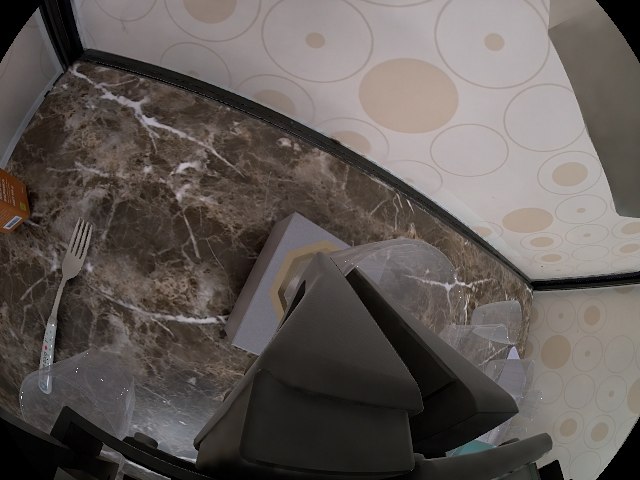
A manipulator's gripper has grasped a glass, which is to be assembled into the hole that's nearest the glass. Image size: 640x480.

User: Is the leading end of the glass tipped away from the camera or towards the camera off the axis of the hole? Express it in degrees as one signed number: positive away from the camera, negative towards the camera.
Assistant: +6

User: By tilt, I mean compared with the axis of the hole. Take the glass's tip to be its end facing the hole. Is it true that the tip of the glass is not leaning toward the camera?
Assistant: Yes

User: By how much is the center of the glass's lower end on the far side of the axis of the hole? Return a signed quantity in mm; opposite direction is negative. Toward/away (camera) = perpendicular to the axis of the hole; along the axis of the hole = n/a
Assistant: -0.3

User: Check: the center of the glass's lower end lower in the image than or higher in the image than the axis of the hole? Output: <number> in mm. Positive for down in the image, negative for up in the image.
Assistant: +0.5

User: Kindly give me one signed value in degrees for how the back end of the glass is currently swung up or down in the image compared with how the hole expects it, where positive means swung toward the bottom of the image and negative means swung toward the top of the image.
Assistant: +9°

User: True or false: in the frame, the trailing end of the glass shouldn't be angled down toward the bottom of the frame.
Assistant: True

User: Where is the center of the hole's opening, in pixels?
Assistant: (323, 294)

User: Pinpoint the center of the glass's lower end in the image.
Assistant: (328, 296)

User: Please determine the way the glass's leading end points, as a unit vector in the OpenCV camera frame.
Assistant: [-0.31, 0.00, 0.95]

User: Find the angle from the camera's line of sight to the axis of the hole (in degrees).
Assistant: 27 deg

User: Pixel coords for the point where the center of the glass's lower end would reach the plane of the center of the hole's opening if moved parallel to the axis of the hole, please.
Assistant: (322, 295)

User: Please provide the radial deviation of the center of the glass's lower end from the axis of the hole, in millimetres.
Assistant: 0.6 mm
